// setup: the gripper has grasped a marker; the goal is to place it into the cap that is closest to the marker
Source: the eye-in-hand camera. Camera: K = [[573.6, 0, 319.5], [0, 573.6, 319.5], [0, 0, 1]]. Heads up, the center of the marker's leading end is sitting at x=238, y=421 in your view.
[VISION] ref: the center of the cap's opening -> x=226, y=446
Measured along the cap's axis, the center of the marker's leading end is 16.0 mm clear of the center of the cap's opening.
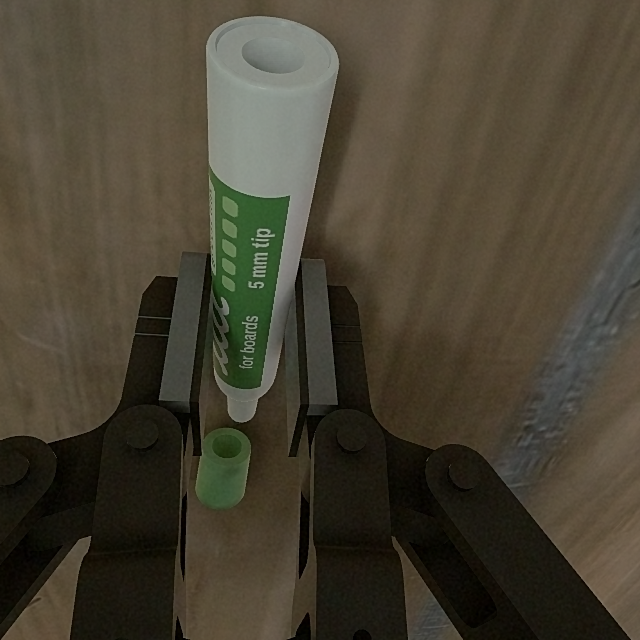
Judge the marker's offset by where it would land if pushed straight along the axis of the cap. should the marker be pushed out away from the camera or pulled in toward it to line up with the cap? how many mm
pushed out away from the camera, 3 mm

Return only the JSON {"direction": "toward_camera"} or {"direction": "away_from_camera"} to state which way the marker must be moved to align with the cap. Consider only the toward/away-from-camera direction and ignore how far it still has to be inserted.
{"direction": "away_from_camera"}
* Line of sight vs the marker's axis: 25.0°

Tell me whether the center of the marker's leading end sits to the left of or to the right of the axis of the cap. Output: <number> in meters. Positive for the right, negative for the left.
0.002

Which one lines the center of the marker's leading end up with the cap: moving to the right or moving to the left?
Left

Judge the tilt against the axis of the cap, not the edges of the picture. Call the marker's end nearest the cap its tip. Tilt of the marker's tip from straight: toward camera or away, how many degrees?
Away, 16.4°

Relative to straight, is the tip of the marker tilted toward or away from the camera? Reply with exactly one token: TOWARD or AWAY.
AWAY
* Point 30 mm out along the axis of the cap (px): x=237, y=380
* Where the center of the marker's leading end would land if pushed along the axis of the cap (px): x=232, y=455
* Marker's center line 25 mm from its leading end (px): x=241, y=381
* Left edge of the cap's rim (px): x=211, y=444

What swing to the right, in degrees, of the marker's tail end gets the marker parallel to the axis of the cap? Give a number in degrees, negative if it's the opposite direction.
2.2

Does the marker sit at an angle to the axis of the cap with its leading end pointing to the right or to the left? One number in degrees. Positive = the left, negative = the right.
-2.2
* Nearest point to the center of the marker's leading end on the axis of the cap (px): x=232, y=412
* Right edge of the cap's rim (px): x=241, y=448
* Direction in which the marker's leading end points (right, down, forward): [-0.15, 0.57, 0.81]
